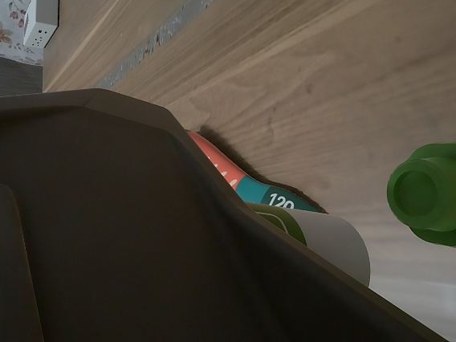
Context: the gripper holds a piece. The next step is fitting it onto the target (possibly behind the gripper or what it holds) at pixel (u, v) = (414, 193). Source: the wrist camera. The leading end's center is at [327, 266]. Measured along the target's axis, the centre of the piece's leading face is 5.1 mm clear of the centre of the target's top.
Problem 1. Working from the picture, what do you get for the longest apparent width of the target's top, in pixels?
72 px
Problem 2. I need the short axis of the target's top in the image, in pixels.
65 px
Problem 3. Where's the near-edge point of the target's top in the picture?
[449, 188]
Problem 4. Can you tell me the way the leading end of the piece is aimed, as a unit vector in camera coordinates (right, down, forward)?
[0.82, 0.18, 0.54]
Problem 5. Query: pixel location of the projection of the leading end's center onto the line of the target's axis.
[392, 193]
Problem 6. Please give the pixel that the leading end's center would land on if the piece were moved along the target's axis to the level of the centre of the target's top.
[348, 263]
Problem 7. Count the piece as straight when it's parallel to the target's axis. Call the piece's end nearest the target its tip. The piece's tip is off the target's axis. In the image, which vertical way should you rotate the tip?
Up
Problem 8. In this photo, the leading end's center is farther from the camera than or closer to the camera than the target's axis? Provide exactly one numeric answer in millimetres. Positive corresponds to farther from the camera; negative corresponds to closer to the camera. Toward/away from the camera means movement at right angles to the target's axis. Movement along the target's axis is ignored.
14.4
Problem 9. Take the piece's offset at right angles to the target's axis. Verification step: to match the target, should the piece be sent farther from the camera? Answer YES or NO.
NO
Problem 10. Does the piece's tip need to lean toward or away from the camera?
It needs to lean toward the camera.
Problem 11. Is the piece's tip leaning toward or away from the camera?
It's leaning away from the camera.
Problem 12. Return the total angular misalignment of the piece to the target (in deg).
8°
